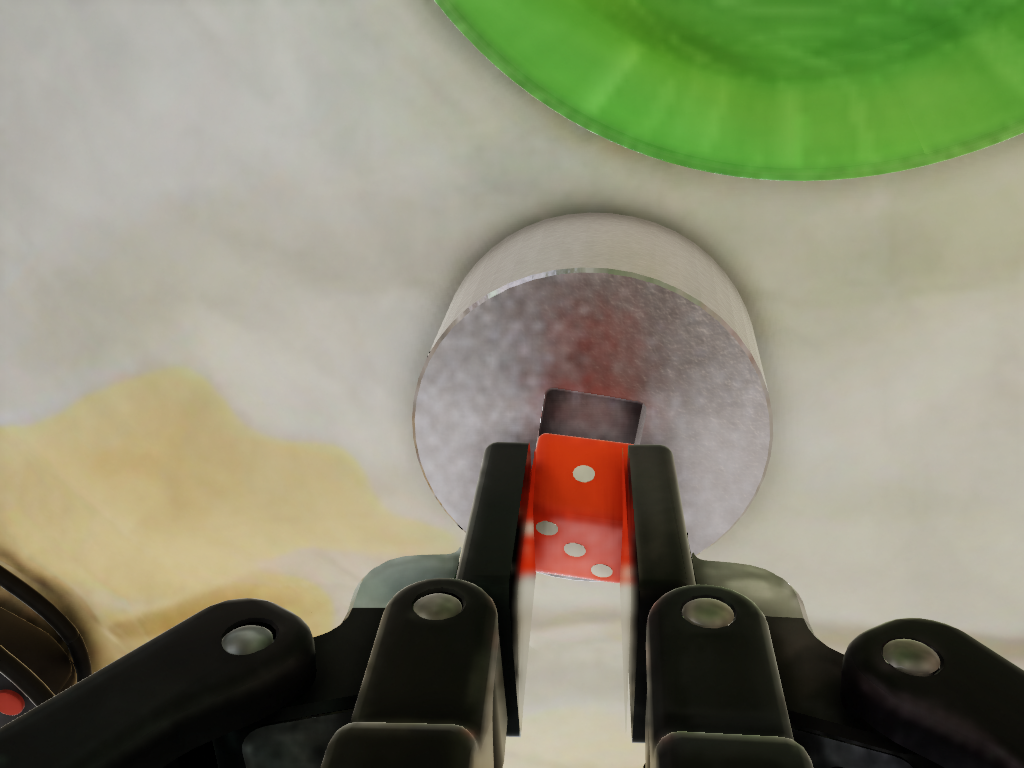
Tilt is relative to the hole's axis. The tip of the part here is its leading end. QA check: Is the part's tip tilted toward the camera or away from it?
The tip is tilted 17° toward the camera.

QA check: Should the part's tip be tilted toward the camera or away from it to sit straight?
The tip should be tilted 17° away from the camera.

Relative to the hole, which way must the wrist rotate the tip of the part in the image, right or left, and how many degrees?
Left, 3 degrees

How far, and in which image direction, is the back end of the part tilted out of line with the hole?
3° to the left

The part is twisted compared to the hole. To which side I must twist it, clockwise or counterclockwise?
Clockwise

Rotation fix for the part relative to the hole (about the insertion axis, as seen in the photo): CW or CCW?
CW

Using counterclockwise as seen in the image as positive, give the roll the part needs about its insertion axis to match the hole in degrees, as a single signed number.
-5

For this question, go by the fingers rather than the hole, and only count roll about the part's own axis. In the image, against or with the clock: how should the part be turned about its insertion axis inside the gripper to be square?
against the clock

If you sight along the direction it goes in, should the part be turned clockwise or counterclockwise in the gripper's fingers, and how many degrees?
Counterclockwise, 2 degrees
